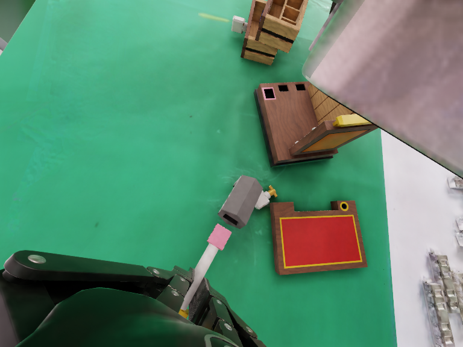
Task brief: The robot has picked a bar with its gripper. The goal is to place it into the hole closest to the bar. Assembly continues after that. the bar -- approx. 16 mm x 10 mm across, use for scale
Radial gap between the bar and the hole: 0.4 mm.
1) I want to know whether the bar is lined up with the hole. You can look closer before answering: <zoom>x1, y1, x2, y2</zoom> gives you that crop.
<zoom>180, 200, 290, 310</zoom>
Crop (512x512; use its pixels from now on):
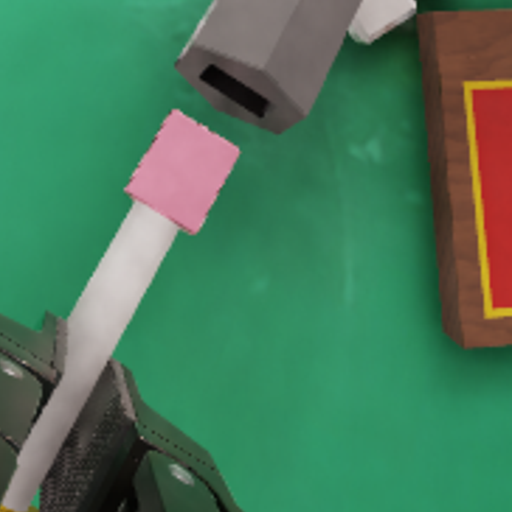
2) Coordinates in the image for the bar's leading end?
[204, 130]
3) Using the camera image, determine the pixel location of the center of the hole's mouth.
[237, 91]
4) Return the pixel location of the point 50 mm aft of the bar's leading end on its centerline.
[63, 383]
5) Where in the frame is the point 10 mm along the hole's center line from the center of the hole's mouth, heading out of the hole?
[215, 132]
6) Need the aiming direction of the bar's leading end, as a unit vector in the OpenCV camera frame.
[0.48, -0.76, 0.43]
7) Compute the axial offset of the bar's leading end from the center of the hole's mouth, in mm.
11.1 mm
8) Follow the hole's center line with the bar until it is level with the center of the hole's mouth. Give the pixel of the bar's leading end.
[228, 85]
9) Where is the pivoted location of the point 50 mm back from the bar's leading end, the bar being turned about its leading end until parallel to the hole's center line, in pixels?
[63, 387]
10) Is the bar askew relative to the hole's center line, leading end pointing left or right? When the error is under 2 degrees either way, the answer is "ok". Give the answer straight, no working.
ok
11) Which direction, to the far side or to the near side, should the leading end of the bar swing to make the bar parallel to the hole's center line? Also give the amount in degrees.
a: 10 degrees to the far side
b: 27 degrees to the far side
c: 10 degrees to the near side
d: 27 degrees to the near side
a
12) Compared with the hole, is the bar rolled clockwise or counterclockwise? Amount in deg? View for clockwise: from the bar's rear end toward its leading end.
Counterclockwise, 4 degrees
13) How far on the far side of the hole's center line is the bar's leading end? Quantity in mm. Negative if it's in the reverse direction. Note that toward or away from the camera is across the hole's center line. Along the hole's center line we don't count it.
-0.6
